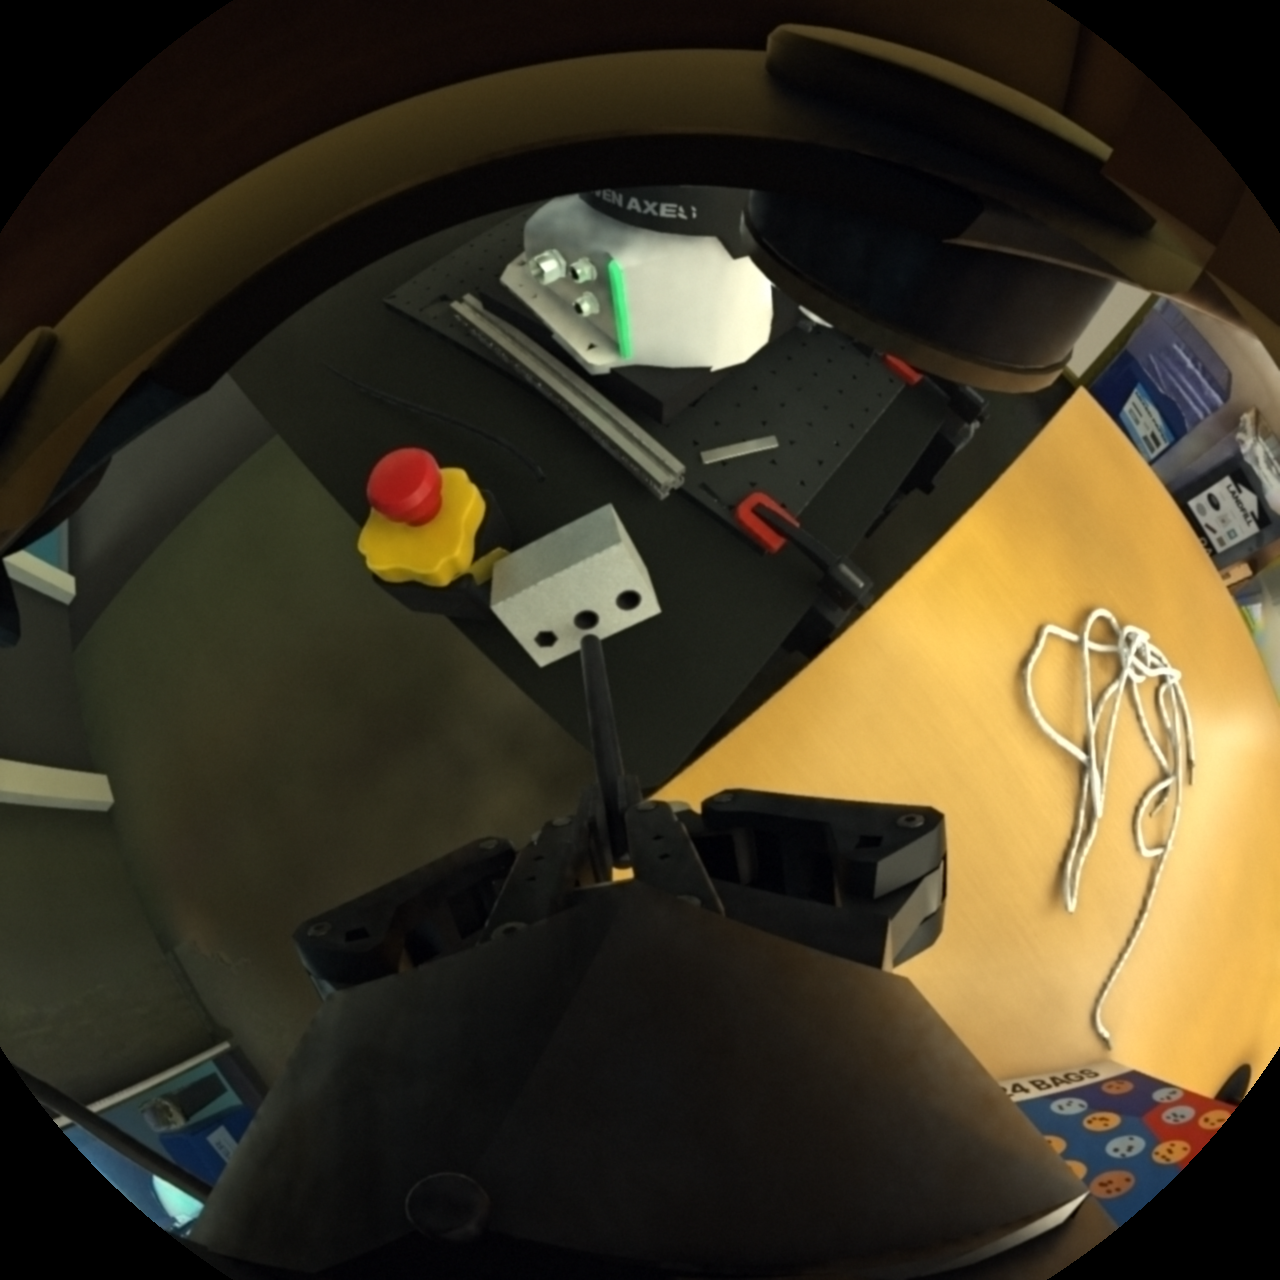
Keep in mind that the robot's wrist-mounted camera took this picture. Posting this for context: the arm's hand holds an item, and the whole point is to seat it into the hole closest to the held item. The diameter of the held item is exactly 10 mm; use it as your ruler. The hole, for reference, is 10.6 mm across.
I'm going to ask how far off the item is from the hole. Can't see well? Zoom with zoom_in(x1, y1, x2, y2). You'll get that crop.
zoom_in(510, 600, 640, 730)
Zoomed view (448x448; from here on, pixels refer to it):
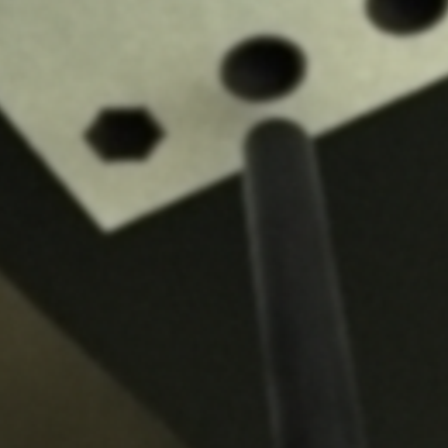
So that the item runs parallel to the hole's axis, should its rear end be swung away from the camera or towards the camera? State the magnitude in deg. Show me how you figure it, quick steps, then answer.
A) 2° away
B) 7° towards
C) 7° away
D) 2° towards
If it were straight, the item would be seen about 42° from end-on
It's seen about 35° from end-on
Its rear end leans 42 - 35 = 7° towards the camera, so its leading end points away from the camera
=> C
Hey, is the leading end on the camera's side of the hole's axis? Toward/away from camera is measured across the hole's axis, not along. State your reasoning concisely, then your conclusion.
Leading end at [275, 137], hole at [263, 69]
Gap along the axis ≈ 10.7 mm
Pushed straight in, it lands at [267, 88]
Its miss has a component of 20.2 px away from the camera
Scale that way ≈ 5.33 px/mm
Offset = 20.2 / 5.33 = 3.8 mm
=> No
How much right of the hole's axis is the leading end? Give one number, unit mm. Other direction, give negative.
0.1
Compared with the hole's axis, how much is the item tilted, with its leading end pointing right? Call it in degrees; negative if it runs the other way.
1
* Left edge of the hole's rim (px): [226, 74]
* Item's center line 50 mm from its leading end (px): [309, 377]
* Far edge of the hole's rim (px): [267, 97]
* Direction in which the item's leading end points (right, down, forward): [-0.16, -0.57, 0.81]
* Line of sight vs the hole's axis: 40°
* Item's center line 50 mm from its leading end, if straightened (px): [319, 411]
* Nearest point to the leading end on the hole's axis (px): [271, 117]
